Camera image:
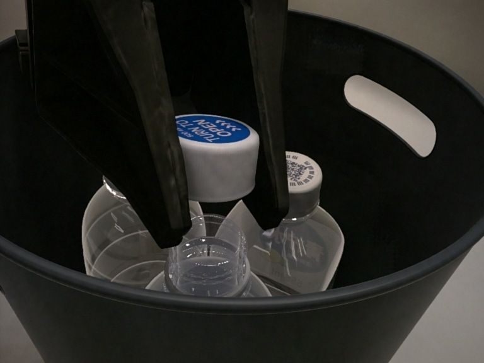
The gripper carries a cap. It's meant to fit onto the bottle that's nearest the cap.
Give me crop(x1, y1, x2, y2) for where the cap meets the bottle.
crop(110, 60, 350, 300)
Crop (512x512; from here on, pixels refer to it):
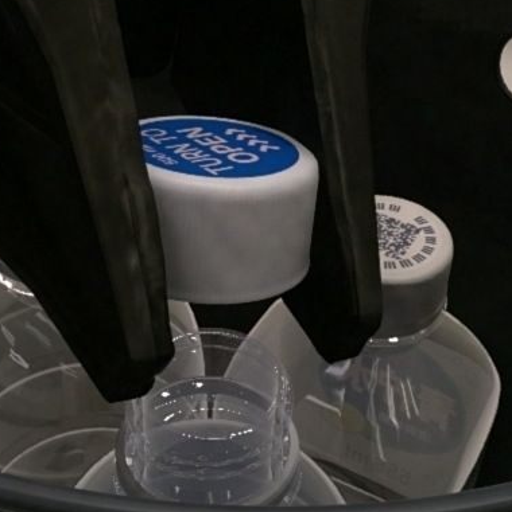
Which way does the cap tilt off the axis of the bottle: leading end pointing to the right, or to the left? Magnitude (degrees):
3° left
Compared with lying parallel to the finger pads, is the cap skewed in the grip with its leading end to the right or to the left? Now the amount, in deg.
0°
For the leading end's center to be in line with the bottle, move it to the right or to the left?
right
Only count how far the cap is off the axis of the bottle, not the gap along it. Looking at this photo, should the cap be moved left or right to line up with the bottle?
It should be moved right.
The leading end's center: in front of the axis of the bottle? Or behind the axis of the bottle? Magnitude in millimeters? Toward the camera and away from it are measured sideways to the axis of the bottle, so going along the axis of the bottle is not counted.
1.9 mm behind
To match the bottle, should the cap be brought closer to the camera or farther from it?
Closer
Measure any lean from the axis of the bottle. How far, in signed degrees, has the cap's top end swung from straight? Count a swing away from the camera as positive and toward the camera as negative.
+14°
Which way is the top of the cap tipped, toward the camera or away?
away
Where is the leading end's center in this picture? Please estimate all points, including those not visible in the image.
(202, 253)
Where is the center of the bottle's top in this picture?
(209, 379)
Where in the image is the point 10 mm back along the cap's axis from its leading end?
(207, 189)
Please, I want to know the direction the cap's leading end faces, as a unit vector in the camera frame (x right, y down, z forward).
[-0.11, 0.90, 0.43]
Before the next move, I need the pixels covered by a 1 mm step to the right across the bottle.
6.3
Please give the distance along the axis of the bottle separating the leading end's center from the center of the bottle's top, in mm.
24.3
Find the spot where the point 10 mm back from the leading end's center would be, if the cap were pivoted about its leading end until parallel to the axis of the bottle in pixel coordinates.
(203, 197)
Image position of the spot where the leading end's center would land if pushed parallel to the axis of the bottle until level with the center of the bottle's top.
(200, 370)
